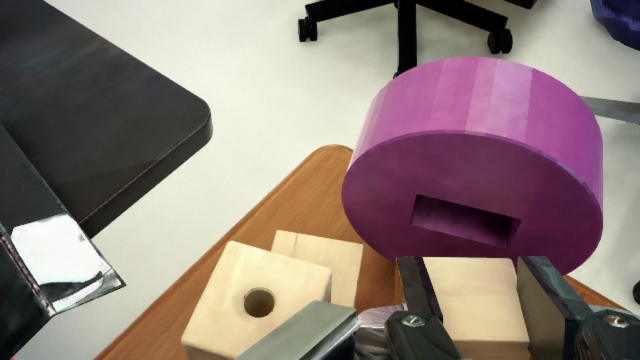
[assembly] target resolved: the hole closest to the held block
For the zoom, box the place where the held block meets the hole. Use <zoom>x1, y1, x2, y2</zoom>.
<zoom>340, 130, 570, 360</zoom>
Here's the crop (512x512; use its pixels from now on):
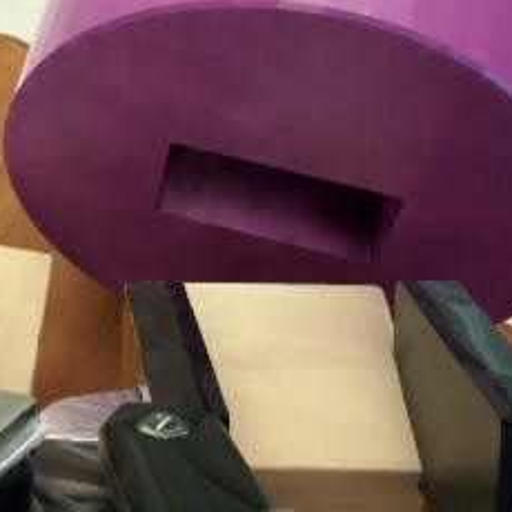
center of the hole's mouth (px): (274, 204)
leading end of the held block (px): (262, 316)
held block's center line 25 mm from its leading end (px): (291, 475)
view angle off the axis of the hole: 53.5°
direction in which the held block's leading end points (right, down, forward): [0.03, -0.66, 0.75]
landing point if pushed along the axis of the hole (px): (275, 237)
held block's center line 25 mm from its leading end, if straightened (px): (233, 485)
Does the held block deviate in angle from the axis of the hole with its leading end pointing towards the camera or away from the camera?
away
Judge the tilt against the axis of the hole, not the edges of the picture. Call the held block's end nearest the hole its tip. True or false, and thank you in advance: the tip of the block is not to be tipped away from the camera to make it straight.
True
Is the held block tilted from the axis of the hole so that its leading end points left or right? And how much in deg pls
left, 15.2°
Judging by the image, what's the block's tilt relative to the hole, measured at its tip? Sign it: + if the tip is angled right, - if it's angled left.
-15.2°
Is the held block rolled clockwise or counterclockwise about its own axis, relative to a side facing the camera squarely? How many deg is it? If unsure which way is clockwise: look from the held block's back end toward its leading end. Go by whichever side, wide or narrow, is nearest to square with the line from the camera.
clockwise, 14.3°
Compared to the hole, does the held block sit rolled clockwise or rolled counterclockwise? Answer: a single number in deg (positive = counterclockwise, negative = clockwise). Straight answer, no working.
3.9
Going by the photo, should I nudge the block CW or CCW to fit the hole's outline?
Nudge it 3.9° CW.
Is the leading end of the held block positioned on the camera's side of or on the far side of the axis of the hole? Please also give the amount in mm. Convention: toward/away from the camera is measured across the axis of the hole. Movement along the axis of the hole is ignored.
far side, 7.7 mm
